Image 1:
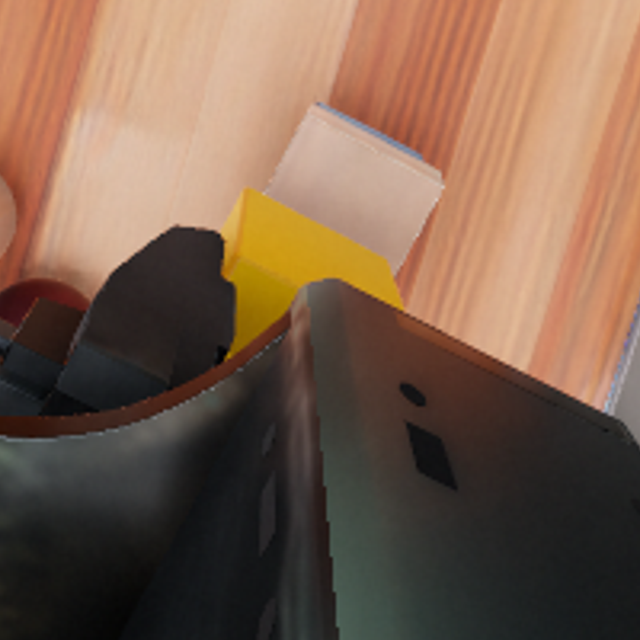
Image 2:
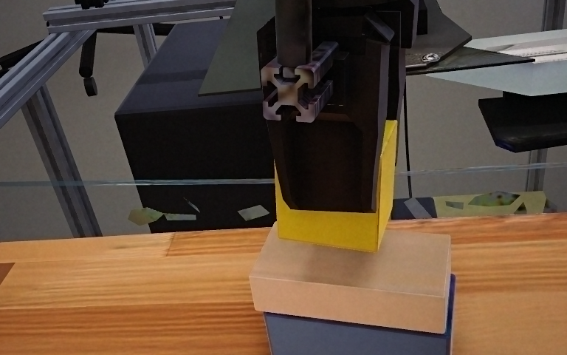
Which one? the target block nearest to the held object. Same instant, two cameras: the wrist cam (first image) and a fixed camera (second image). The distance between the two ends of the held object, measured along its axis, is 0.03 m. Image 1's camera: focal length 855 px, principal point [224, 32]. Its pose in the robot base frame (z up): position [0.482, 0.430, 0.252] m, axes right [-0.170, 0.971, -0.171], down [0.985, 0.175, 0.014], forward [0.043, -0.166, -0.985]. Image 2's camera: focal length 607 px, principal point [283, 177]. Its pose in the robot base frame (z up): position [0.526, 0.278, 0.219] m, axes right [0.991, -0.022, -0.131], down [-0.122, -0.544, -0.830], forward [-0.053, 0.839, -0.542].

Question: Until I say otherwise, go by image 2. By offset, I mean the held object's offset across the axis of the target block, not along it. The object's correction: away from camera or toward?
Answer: Away from the camera.
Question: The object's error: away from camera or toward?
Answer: Toward the camera.
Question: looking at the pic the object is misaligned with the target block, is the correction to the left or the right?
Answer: to the right
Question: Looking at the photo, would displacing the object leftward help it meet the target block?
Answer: No
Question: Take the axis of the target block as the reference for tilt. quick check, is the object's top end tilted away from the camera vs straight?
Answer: yes
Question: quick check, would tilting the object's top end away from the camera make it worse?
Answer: yes
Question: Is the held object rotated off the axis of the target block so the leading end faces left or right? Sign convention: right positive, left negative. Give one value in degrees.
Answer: -6
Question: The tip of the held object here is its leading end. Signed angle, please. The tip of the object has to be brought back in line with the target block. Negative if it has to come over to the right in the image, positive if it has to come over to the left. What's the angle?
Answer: -6°
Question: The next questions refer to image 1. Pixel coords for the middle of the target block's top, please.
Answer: [299, 288]
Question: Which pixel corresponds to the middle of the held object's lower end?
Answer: [277, 293]
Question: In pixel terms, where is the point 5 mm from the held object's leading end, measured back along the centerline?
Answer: [277, 306]
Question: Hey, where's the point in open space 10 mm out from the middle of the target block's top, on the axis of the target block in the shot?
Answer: [294, 305]
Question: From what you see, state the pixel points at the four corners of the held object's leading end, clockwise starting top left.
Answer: [245, 183], [389, 259], [307, 398], [167, 326]
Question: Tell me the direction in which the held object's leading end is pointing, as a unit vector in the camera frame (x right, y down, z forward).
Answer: [0.06, -0.14, 0.99]
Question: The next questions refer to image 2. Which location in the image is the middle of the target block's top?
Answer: [350, 254]
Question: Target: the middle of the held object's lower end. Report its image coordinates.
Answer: [337, 223]
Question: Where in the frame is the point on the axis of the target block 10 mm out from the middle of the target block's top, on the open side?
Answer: [348, 229]
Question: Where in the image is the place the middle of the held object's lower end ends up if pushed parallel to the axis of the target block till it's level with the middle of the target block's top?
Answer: [341, 262]
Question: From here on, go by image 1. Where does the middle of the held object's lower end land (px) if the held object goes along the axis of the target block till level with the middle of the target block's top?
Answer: [286, 267]
